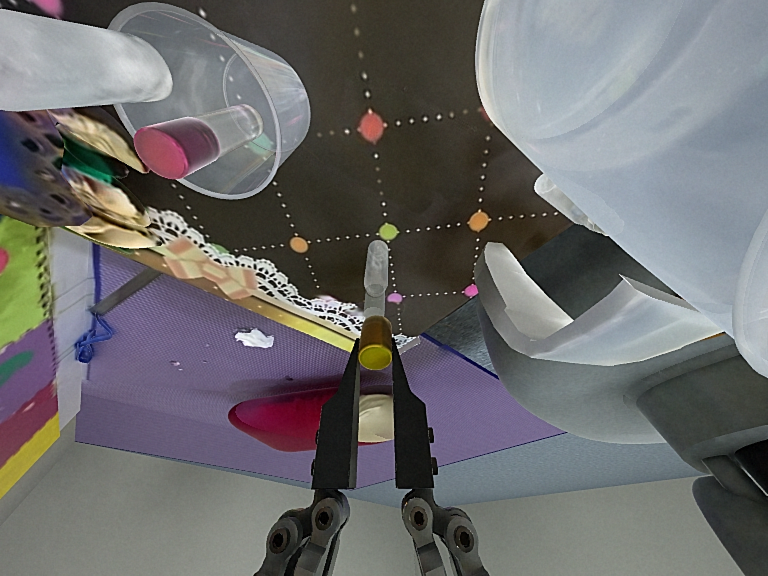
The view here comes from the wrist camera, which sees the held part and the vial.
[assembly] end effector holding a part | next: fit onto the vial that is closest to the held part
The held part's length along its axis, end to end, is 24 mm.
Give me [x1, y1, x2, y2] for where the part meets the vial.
[320, 290, 420, 390]
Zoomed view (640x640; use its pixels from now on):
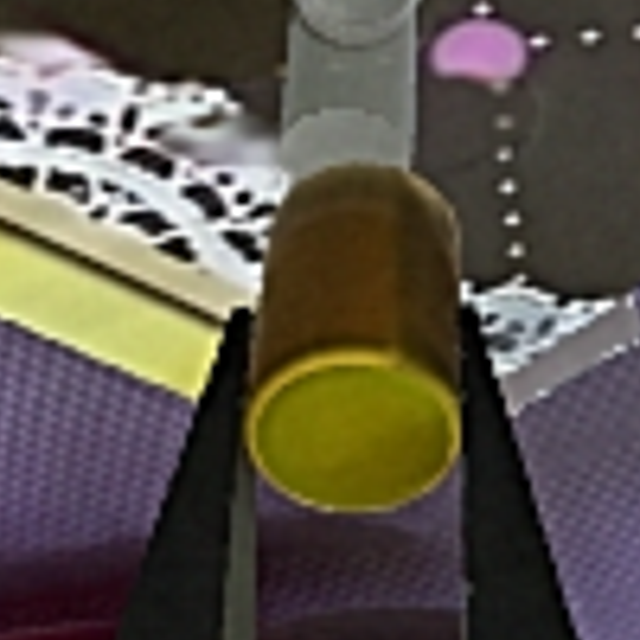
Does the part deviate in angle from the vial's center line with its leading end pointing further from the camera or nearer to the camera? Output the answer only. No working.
Further
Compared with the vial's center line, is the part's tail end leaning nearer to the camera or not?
Yes
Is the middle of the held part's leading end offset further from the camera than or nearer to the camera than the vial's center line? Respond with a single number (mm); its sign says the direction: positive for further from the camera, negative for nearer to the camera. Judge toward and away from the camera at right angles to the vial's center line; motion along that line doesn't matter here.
0
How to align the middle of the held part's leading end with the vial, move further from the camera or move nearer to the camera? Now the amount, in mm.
0 mm
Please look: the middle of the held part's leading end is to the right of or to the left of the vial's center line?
Right
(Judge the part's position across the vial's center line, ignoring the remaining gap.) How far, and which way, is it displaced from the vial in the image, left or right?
2 mm right
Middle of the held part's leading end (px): (362, 240)
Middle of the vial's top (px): (345, 156)
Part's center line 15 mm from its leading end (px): (357, 358)
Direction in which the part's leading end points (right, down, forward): [0.00, -0.49, 0.87]
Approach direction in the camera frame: [0.01, -0.65, 0.76]
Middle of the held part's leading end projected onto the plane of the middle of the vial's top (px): (366, 154)
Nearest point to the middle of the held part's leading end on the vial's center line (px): (339, 242)
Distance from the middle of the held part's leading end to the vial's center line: 2 mm
